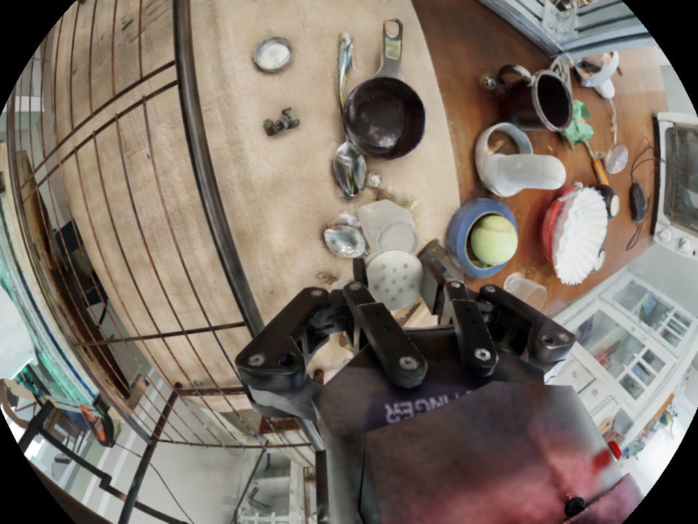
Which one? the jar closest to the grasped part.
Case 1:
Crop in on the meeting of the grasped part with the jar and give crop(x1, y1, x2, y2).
crop(280, 210, 430, 360)
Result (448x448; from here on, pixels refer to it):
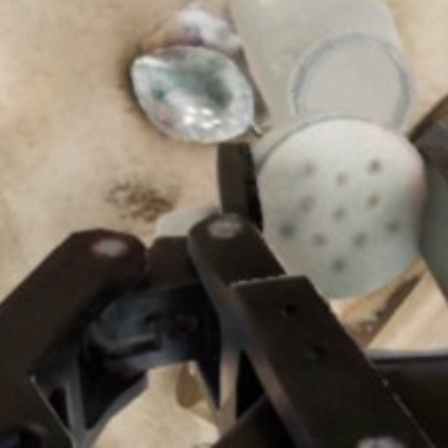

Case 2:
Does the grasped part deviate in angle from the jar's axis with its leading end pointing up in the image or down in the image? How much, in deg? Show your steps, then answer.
Leading end at [326, 195]
10 mm back along its center line: [334, 205]
If it were straight, that would be at [336, 214]
The difference has a component of 8.9 px up in the image
At about 4.21 px/mm, that's 8.9 / 4.21 = 2.1 mm
Its back end leans asin(2.1 / 10) = 12° that way, so its leading end points down in the image
Answer: 12° down

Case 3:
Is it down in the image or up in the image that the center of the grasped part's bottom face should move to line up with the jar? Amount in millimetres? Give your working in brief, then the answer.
Leading end at [326, 195], jar at [358, 100]
Gap along the axis ≈ 46.1 mm
Pushed straight on, it lands at [288, 127]
Its miss has a component of 26.0 px down in the image
Scale that way ≈ 3.37 px/mm
Offset = 26.0 / 3.37 = 7.7 mm
Answer: 7.7 mm up

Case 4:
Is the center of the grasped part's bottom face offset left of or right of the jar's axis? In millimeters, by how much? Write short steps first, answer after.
Leading end at [326, 195], jar at [358, 100]
Gap along the axis ≈ 46.1 mm
Pushed straight on, it lands at [288, 127]
Its miss has a component of 69.2 px left
Scale that way ≈ 3.44 px/mm
Offset = 69.2 / 3.44 = 20.1 mm
Answer: 20.1 mm left
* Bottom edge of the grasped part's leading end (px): [323, 281]
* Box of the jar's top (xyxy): [298, 39, 416, 158]
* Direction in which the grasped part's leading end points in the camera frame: [-0.04, -0.16, 0.99]
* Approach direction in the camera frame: [-0.09, -0.36, 0.93]
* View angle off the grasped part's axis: 16°
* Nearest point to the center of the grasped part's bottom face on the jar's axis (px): [412, 160]
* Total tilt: 13°
